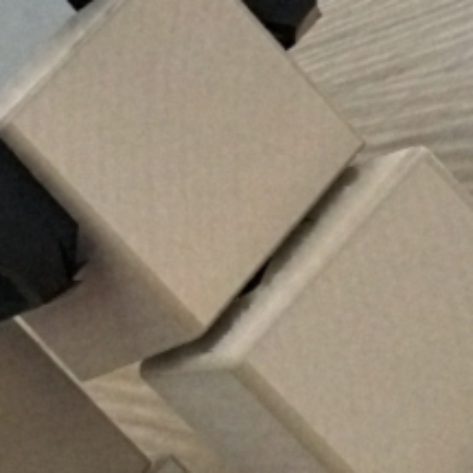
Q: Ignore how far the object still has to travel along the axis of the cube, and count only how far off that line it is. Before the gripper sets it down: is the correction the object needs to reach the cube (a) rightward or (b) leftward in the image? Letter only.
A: a

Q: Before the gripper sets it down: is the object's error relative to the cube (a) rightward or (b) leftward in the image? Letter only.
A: b

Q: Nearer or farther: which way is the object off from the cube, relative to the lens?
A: Farther

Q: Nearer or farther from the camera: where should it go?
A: nearer

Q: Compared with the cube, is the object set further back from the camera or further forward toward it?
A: Further back
